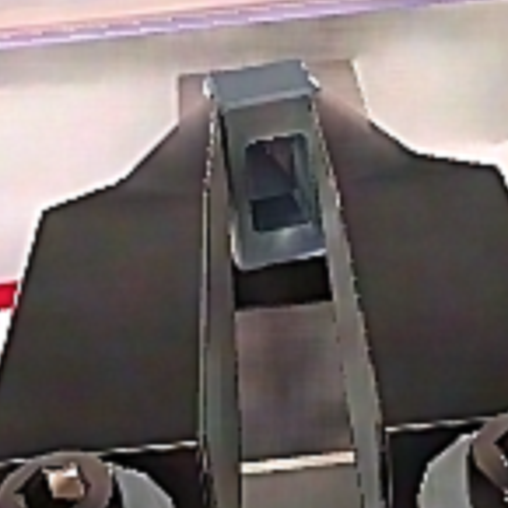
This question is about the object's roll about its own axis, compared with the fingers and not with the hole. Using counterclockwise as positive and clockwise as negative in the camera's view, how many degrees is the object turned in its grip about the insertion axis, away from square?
+11°
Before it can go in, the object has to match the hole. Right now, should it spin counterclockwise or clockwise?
clockwise
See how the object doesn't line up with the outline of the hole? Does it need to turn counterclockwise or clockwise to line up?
clockwise
